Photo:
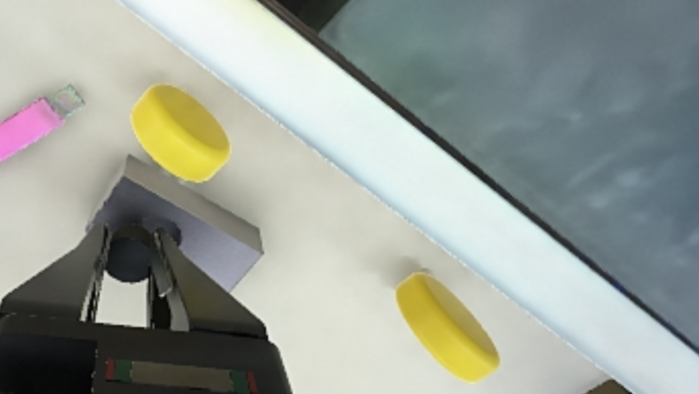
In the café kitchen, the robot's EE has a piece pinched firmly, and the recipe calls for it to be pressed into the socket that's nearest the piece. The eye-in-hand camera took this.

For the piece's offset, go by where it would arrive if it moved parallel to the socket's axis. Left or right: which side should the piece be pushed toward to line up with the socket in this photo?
right

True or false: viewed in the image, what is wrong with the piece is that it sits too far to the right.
False

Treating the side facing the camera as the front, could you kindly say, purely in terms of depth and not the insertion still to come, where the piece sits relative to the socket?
Behind it

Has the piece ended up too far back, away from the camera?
Yes
